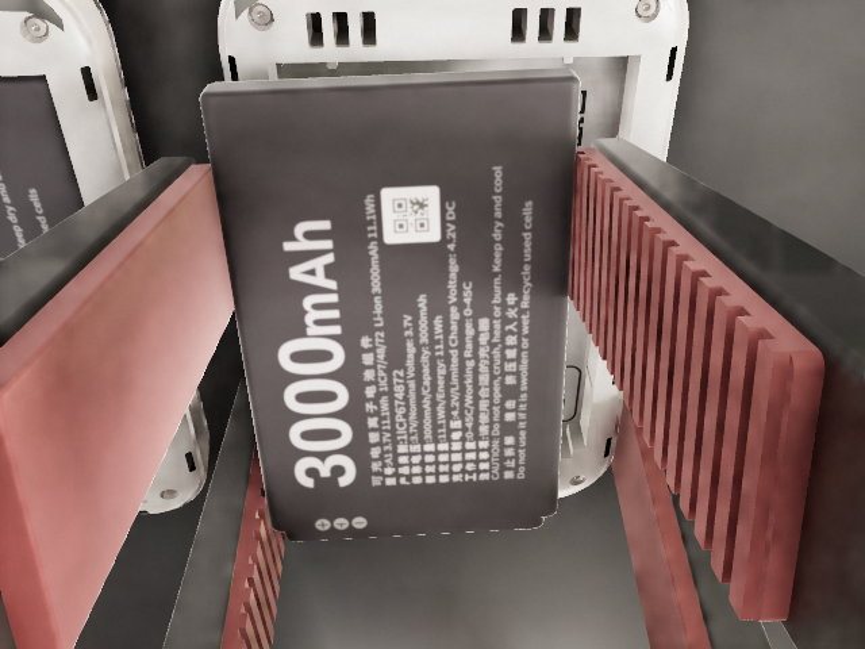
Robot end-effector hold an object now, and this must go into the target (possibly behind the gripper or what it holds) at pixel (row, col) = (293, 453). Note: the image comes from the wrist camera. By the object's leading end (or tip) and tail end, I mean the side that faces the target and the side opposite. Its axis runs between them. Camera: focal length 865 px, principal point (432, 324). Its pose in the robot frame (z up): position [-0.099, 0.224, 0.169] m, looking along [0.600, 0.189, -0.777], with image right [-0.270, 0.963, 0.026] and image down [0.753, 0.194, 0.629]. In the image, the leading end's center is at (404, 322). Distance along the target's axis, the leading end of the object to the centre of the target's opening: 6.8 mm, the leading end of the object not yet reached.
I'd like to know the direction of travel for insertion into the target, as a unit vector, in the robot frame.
[0.00, 0.00, -1.00]

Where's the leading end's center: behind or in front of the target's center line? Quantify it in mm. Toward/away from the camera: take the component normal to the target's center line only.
0.1 mm behind

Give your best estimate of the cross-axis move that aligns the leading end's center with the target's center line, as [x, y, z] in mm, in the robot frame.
[-2.5, 7.6, 0.0]

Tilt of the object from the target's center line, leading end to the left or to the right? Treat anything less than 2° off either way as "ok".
ok

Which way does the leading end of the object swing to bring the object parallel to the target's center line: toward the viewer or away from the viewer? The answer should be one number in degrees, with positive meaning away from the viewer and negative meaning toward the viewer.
-9

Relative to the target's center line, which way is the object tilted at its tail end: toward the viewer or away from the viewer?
toward

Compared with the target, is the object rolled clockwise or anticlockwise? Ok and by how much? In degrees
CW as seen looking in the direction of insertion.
1° anticlockwise

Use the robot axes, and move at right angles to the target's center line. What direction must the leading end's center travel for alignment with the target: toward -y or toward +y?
+y

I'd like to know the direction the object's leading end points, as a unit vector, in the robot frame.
[0.16, 0.02, -0.99]
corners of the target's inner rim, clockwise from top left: (263, 59), (643, 50), (585, 456), (320, 463)
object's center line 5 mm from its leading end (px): (404, 339)
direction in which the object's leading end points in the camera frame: [-0.05, -0.50, 0.87]
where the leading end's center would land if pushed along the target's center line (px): (404, 296)
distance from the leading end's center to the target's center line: 8.0 mm
